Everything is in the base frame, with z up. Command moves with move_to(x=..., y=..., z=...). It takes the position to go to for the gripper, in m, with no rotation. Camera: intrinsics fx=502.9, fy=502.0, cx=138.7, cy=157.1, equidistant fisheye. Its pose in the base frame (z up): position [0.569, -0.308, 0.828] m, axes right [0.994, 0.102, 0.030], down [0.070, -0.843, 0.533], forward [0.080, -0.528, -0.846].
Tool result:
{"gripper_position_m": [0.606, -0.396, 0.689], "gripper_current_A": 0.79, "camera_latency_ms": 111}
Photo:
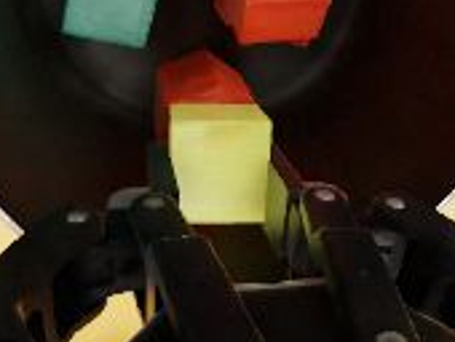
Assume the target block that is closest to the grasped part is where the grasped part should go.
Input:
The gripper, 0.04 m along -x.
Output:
move_to(x=0.566, y=-0.396, z=0.689)
